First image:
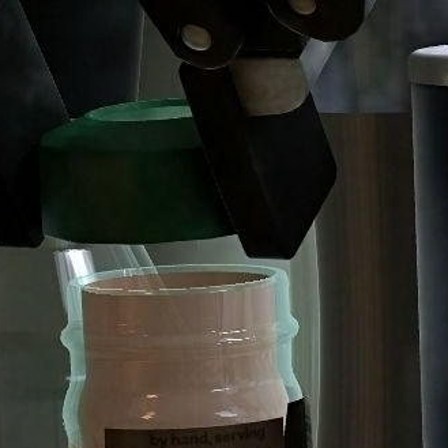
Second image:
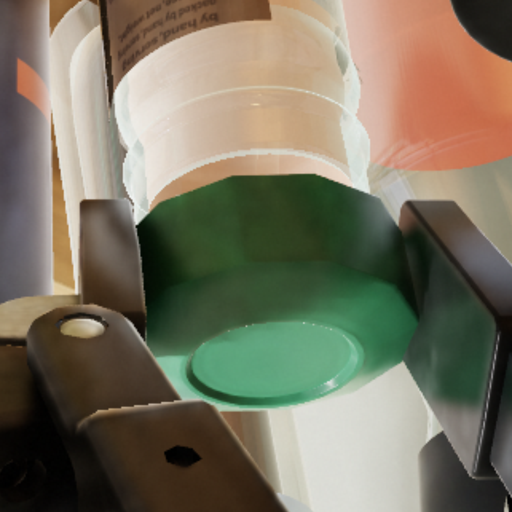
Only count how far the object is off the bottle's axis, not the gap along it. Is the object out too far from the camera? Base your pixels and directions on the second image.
No
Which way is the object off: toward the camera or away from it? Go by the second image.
Toward the camera, 2 mm.
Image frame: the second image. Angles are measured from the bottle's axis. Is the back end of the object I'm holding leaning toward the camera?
Yes.
